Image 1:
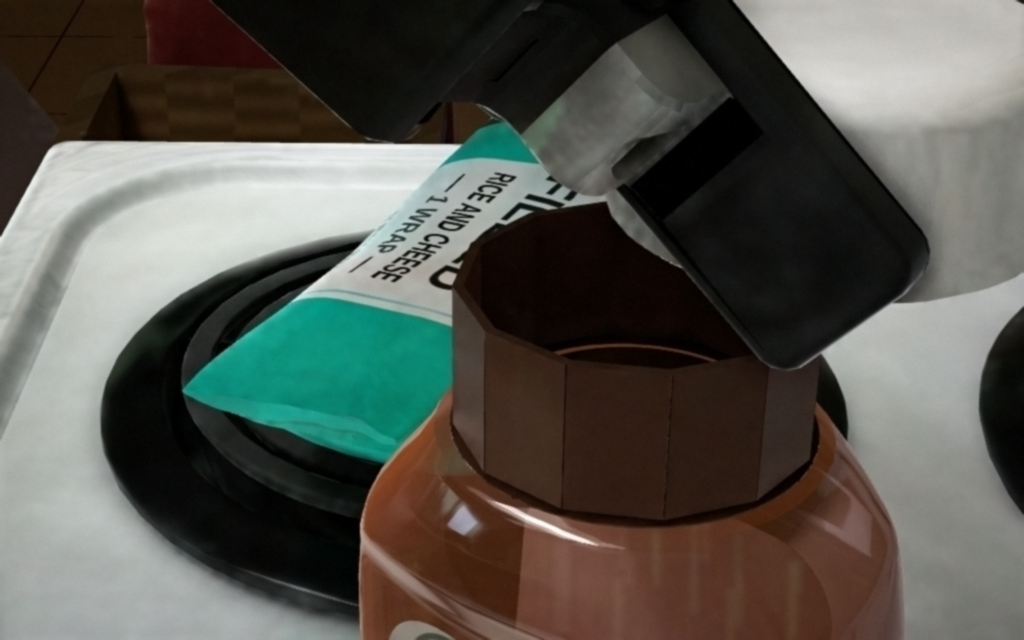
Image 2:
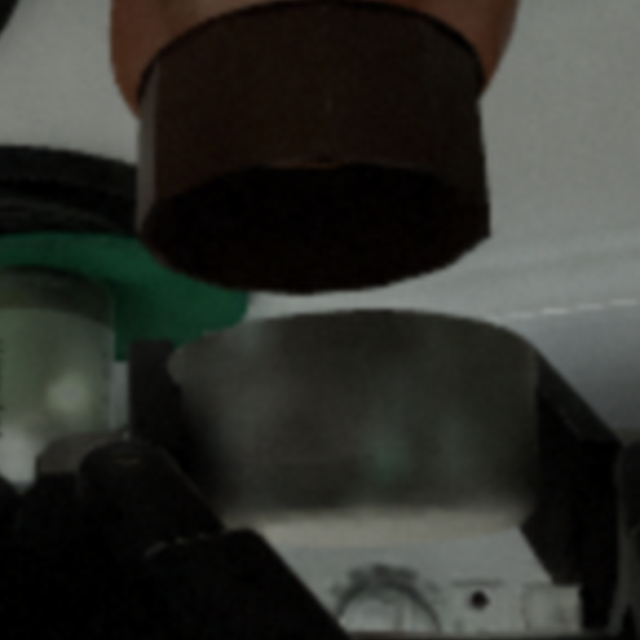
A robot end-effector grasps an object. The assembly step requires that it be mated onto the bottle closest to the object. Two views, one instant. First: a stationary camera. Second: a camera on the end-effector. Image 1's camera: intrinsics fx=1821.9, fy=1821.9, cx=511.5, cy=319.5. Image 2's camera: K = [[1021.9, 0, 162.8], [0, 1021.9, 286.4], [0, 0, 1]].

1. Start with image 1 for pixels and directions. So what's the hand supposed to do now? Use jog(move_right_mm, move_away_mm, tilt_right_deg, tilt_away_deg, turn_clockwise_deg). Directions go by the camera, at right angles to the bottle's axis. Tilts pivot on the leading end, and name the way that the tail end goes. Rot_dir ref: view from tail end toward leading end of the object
jog(-22.1, -0.1, 0, -1, 0)
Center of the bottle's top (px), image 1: (641, 278)
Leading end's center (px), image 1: (826, 203)
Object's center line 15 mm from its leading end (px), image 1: (838, 88)
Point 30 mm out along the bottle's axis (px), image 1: (652, 55)
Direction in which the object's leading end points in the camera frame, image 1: [-0.02, 0.88, 0.47]
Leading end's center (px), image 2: (344, 366)
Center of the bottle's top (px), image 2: (312, 237)
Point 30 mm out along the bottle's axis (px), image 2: (318, 456)
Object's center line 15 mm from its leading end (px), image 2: (350, 465)
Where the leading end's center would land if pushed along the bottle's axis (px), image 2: (341, 290)
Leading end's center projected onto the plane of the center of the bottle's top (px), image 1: (817, 291)

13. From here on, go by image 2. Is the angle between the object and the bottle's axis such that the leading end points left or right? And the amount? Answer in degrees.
1° left
